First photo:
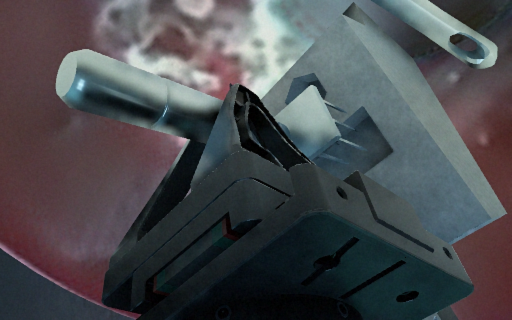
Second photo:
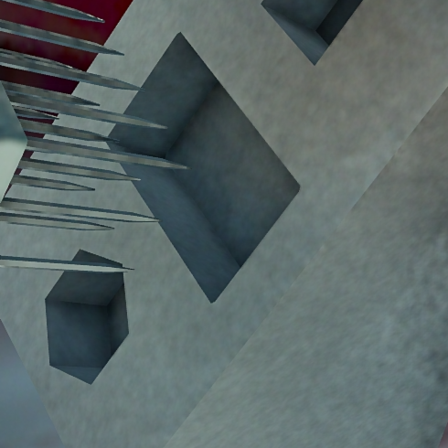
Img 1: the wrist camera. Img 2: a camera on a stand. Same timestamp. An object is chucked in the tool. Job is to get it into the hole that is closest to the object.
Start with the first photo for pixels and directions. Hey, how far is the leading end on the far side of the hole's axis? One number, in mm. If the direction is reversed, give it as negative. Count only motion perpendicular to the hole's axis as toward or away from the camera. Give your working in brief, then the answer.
The first photo: leading end at (322, 157), hole at (341, 157)
The second photo: leading end at (119, 141), hole at (195, 162)
Let g be the gap along the axis, d the offset away from the first photo's camera, and s the offset downward in the first photo
s ≈ 0.2 mm
In the first photo it looks 9.9 mm out along the axis: 0.51 g + 0.86 d = 9.9
In the second photo it looks 14.3 mm out along the axis: 0.76 g - 0.27 d - 0.59 s = 14.3
Solving: g = 19.0 mm, d = 0.2 mm
Answer: +0.2
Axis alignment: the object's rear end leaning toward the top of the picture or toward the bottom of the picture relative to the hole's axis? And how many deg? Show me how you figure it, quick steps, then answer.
Leading end at (322, 157)
50 mm back along its center line: (258, 136)
If it were straight, that would be at (259, 155)
The difference has a component of 18.9 px toward the top of the picture
At about 2.27 px/mm, that's 18.9 / 2.27 = 8.3 mm
Its rear end leans asin(8.3 / 50) = 10° that way, so its leading end points toward the bottom of the picture
Answer: Up, 10°
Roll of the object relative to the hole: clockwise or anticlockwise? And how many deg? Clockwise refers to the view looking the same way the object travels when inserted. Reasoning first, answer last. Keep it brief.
Across its leading end, its midline runs from (291, 180) to (357, 130)
Matched to the hole, that would run from (291, 181) to (357, 130)
So it's rolled about 1° clockwise
Answer: Clockwise, 1°
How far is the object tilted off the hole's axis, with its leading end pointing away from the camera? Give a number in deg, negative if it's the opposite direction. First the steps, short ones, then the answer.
Leading end at (322, 157)
50 mm back along its center line: (258, 136)
If it were straight, that would be at (259, 155)
The difference has a component of 2.7 px further from the camera
At about 1.69 px/mm, that's 2.7 / 1.69 = 1.6 mm
Its rear end leans asin(1.6 / 50) = 2° that way, so its leading end points nearer to the camera
Answer: -2
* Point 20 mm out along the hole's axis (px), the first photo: (321, 156)
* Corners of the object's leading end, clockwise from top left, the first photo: (283, 162), (347, 112), (368, 150), (299, 199)
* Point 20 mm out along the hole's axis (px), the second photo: (113, 139)
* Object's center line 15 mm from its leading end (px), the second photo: (41, 127)
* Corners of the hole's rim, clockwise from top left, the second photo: (179, 30), (301, 187), (212, 305), (104, 140)
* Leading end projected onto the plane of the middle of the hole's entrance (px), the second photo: (195, 162)
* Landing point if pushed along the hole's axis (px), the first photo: (341, 157)
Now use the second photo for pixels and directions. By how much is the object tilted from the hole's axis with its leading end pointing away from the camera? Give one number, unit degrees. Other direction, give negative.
-8
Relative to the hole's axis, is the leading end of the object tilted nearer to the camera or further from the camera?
Nearer
